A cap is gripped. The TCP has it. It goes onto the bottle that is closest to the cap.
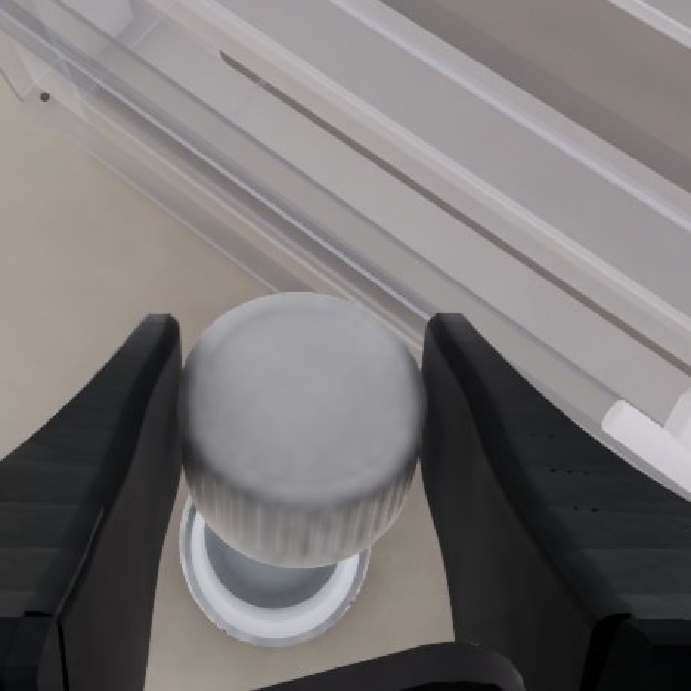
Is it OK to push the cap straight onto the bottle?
Not yet. Swing the cap's tail end 26 degrees down in the image, pivoting on its leading end. Move the cap 3.3 mm left and 13.1 mm down in the image. Then push it straight on.
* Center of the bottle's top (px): (275, 540)
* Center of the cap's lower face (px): (297, 452)
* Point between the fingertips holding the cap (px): (300, 364)
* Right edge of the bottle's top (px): (367, 540)
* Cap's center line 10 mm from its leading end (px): (300, 416)
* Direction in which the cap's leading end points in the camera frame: [-0.03, 0.76, 0.65]
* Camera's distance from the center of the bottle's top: 15.2 cm
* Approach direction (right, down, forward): [-0.02, 0.40, 0.92]
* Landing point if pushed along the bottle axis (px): (295, 457)
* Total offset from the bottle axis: 13.5 mm
